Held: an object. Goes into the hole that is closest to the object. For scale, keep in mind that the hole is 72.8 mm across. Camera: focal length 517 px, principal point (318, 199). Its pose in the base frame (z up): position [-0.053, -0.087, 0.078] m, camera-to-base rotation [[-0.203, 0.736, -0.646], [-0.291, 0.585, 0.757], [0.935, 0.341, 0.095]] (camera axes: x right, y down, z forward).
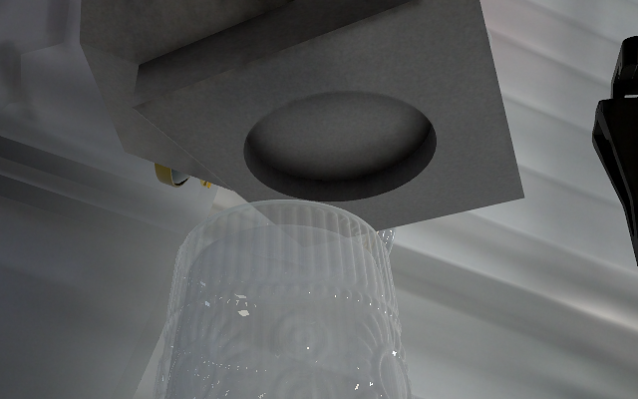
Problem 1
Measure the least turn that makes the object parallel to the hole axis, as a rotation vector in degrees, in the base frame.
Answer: [-1, -1, 5]
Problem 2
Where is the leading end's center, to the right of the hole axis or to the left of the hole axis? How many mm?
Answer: left, 22 mm
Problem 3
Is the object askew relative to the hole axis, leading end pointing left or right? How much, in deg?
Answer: 0 degrees
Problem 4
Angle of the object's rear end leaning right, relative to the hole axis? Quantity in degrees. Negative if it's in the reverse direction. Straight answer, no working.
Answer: 0
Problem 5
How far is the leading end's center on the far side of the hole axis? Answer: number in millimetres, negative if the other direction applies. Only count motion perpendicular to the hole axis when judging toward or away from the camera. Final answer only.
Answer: 3
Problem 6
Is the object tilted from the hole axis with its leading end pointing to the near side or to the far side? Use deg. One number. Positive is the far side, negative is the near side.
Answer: 6
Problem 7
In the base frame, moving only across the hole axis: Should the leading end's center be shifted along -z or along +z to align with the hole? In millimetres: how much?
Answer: +z, 19 mm
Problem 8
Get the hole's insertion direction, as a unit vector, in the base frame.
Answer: [-0.95, -0.13, -0.28]
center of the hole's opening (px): (339, 155)
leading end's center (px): (283, 250)
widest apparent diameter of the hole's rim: 193 px
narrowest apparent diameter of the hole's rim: 110 px
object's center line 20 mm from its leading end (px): (284, 304)
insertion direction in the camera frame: [-0.04, -0.87, 0.49]
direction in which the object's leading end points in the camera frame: [-0.04, -0.82, 0.58]
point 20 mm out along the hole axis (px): (343, 200)
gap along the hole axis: 38 mm
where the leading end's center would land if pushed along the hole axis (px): (283, 161)
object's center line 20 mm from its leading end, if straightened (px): (283, 306)
